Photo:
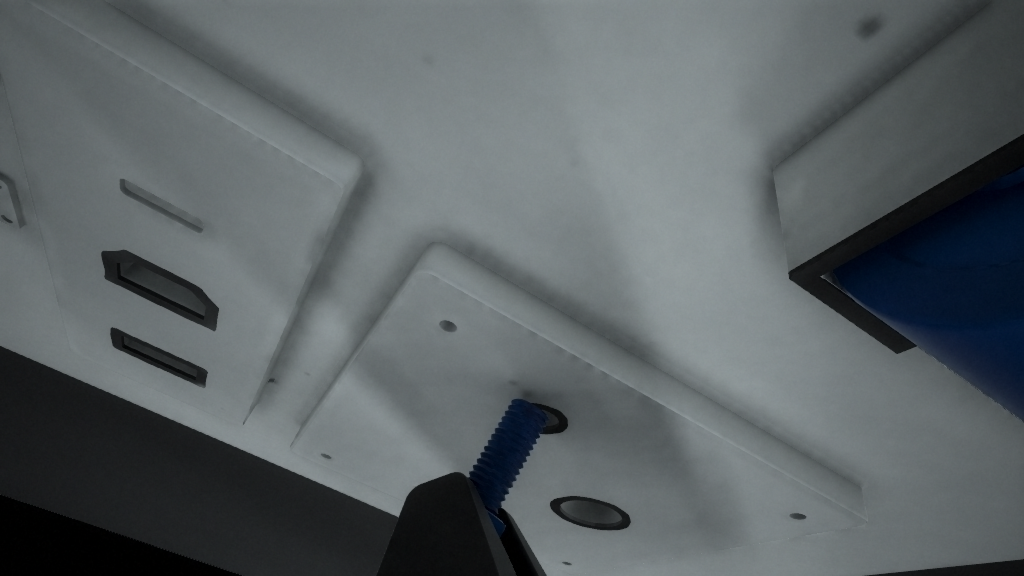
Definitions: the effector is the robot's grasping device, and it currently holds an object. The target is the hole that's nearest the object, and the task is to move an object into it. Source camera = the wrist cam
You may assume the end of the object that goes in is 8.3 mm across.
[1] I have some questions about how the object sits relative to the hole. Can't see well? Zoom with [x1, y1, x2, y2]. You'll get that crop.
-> [390, 310, 630, 550]
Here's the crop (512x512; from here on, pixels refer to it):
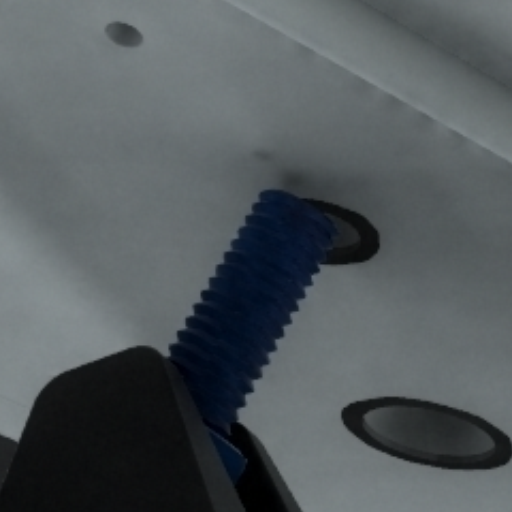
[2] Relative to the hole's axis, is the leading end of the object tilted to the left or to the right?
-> Right
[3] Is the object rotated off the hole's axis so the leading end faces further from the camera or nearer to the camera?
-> Nearer
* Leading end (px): (301, 211)
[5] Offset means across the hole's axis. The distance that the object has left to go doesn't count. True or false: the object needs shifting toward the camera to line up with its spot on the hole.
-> False
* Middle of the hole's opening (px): (317, 233)
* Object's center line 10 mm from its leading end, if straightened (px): (277, 312)
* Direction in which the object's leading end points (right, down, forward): [0.51, -0.75, 0.42]
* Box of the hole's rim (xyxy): [274, 209, 360, 255]
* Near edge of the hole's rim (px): (322, 211)
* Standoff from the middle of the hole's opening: 0.003 m
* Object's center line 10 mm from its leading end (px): (244, 307)
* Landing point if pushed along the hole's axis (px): (308, 179)
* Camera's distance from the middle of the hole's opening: 11.7 cm
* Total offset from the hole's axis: 0.010 m
